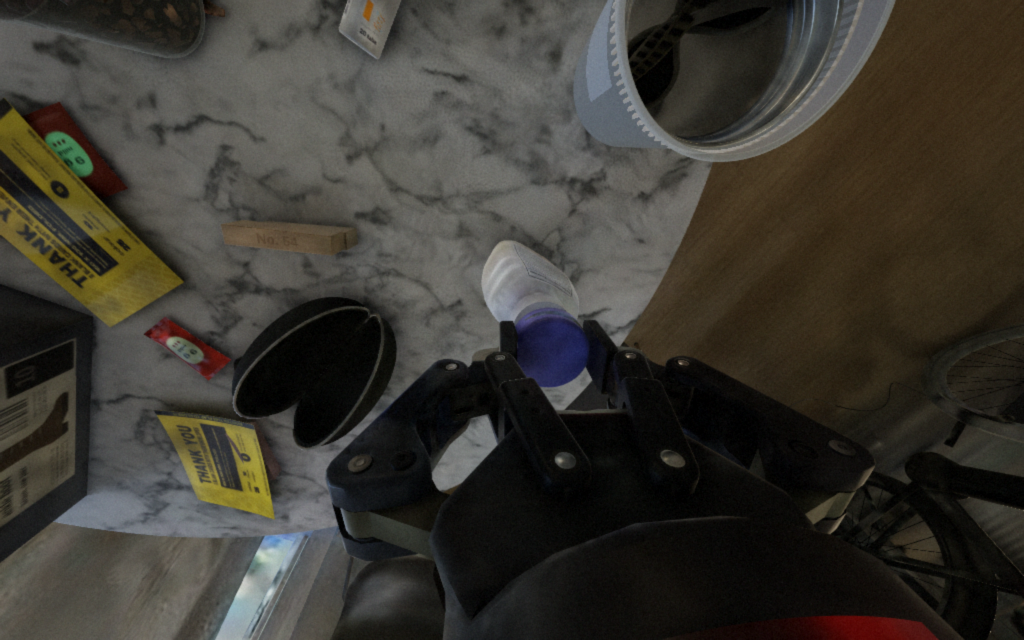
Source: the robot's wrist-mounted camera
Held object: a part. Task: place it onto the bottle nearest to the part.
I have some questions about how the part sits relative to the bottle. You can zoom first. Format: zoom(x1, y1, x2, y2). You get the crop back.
zoom(460, 270, 610, 420)
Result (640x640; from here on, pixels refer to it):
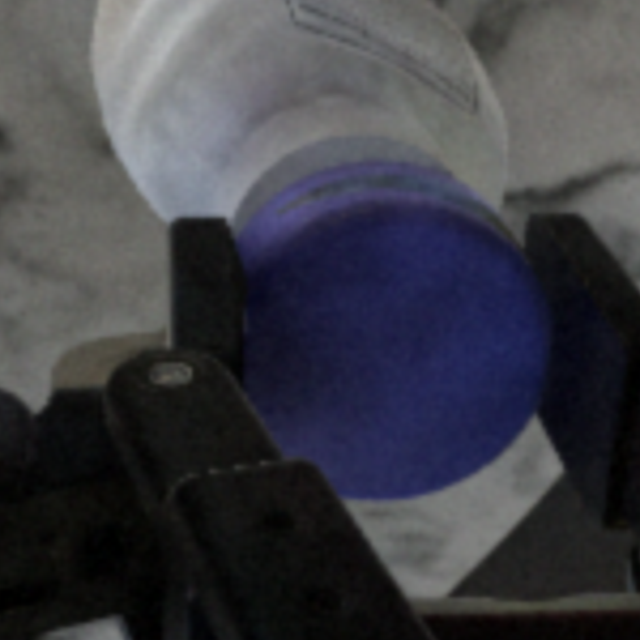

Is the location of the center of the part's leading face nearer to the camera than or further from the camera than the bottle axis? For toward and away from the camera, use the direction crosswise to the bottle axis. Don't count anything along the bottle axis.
nearer

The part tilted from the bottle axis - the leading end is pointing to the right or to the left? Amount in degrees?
0°

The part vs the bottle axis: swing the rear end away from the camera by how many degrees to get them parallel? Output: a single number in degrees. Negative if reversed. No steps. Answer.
0

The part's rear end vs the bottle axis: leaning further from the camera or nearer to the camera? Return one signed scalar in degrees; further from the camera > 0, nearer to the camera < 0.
0
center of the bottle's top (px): (353, 253)
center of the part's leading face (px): (371, 306)
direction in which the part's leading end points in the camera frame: [-0.06, -0.41, 0.91]
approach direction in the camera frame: [-0.07, -0.41, 0.91]
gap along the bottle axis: 18 mm
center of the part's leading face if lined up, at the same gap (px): (375, 316)
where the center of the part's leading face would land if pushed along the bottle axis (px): (349, 244)
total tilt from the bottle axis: 1°
